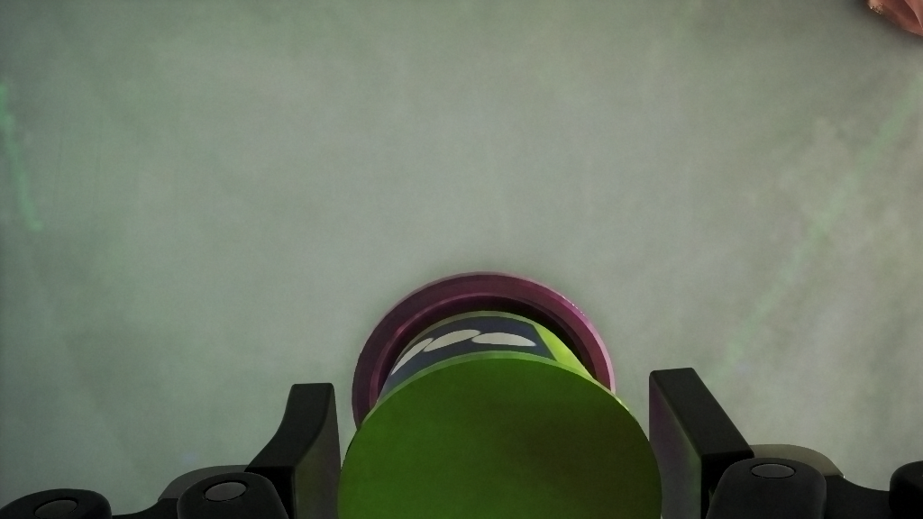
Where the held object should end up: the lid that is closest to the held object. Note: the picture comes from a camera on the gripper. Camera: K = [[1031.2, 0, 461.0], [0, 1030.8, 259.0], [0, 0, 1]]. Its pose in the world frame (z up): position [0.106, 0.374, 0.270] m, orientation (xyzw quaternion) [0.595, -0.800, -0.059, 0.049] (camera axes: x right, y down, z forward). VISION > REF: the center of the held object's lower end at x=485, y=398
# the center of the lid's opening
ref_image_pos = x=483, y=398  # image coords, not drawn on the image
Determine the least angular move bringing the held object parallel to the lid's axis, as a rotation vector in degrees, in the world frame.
[2, 3, 0]
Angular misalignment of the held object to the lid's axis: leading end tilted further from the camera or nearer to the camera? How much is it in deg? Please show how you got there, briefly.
Leading end at x=485, y=398
30 mm back along its center line: x=486, y=462
If it were straight, that would be at x=490, y=451
The difference has a component of 10.3 px further from the camera
At about 5.93 px/mm, that's 10.3 / 5.93 = 1.7 mm
Its tail end leans asin(1.7 / 30) = 3° that way, so its leading end points nearer to the camera
Answer: 3° nearer
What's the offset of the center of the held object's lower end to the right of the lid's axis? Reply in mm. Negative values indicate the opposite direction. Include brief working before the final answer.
Leading end at x=485, y=398, lid at x=483, y=398
Gap along the axis ≈ 2.8 mm
Pushed straight in, it lands at x=484, y=394
Its miss has a component of 1.5 px to the right
Scale that way ≈ 5.18 px/mm
Offset = 1.5 / 5.18 = 0.3 mm
Answer: 0.3
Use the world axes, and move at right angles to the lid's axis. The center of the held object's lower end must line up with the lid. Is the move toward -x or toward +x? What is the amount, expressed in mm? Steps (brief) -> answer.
Move to the right ≈ -0.3 mm, along [-0.18, -0.98, 0.00]
Move further from the camera ≈ 0.7 mm, along [-0.98, 0.18, 0.00]
x: -0.3 × -0.18 + 0.7 × -0.98 = -0.6 mm
Answer: 0.6 mm -x
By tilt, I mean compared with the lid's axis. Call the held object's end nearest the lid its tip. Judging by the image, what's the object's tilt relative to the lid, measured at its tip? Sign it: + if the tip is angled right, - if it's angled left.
2°
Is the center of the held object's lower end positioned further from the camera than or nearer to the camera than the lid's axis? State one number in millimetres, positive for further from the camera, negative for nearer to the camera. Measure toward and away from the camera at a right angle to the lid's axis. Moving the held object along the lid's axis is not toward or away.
-0.7
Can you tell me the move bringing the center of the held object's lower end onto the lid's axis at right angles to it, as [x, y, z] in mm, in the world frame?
[-0.7, 0.4, 0.0]
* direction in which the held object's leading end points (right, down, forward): [0.01, -0.21, 0.98]
